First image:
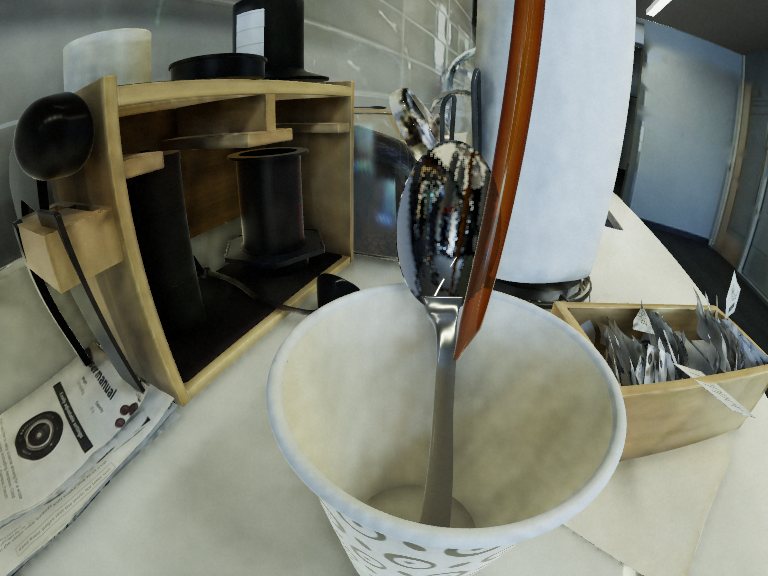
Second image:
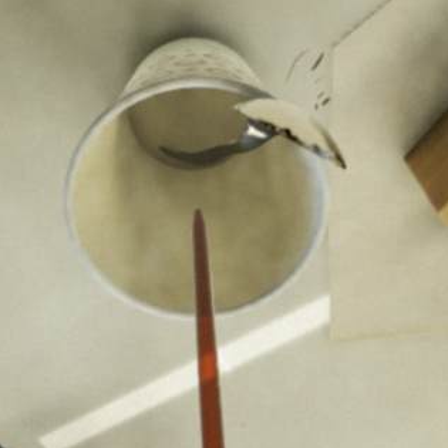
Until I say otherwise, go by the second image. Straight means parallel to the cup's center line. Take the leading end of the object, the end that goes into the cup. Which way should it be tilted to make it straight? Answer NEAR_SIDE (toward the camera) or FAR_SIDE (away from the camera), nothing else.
FAR_SIDE
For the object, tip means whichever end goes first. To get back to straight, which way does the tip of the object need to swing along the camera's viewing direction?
Away from the camera
